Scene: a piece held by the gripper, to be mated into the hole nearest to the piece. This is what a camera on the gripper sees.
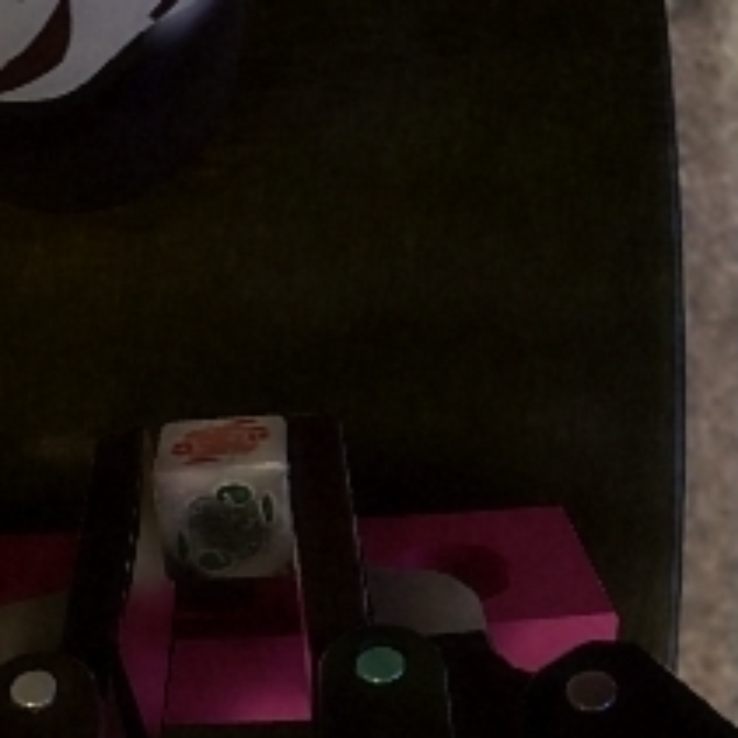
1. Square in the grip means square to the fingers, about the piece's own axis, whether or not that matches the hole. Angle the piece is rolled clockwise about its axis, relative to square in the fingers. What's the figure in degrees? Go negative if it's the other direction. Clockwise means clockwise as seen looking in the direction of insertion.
1
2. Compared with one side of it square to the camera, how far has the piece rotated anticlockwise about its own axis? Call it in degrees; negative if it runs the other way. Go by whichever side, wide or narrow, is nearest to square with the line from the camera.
-5
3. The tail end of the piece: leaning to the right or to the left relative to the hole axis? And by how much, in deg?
1 degree left
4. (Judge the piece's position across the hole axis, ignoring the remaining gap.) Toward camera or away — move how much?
6.8 mm away from the camera.
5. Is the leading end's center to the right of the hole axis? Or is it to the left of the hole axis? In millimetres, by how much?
5.8 mm right
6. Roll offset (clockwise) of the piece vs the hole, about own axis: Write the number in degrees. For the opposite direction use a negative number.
0
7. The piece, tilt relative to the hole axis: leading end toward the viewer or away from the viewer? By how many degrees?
2 degrees away
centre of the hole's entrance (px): (191, 586)
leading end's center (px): (232, 550)
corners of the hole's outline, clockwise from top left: (136, 558), (256, 552), (254, 616), (120, 621)
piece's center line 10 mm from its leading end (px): (225, 480)
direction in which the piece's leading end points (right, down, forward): [0.11, 0.92, 0.36]
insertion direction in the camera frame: [0.09, 0.94, 0.33]
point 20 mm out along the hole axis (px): (178, 450)
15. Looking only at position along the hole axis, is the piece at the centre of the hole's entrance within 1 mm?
no
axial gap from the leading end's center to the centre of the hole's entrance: 8.5 mm
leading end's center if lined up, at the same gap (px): (186, 530)
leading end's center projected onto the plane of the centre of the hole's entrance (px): (237, 607)
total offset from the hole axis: 8.9 mm
